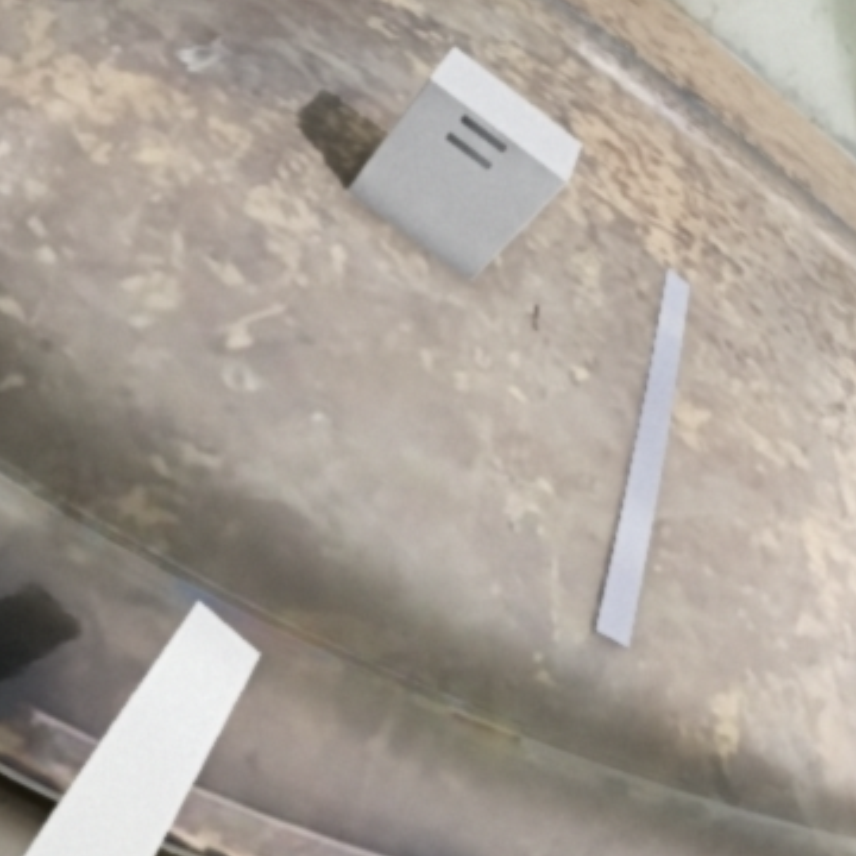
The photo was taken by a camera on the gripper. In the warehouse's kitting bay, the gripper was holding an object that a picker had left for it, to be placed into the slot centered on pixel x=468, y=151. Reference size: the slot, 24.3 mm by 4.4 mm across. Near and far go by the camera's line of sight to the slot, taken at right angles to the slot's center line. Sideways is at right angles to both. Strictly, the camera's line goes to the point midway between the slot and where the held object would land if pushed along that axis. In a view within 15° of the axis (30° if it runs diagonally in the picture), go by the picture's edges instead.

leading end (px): [228, 628]
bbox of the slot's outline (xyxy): [444, 132, 492, 170]
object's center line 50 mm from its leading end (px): [155, 751]
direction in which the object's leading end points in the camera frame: [0.07, -0.17, 0.98]
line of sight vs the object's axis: 39.2°
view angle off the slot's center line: 34.7°
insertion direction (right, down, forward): [0.27, -0.59, 0.76]
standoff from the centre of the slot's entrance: 250.1 mm
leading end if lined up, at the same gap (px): [201, 632]
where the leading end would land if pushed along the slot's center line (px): [491, 136]

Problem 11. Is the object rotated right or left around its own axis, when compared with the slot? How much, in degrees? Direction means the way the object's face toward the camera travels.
right, 4.6°

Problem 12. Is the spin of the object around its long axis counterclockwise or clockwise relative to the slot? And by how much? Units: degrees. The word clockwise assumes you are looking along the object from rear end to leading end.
clockwise, 4.6°

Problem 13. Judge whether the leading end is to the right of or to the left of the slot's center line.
right

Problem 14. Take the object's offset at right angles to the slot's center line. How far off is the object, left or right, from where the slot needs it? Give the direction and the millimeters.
5.7 mm right

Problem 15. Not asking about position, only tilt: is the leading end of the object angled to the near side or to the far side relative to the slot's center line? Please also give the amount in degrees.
far side, 30.2°

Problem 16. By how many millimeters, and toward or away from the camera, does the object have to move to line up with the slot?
13.2 mm away from the camera.

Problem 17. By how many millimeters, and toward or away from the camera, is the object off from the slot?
13.2 mm toward the camera.
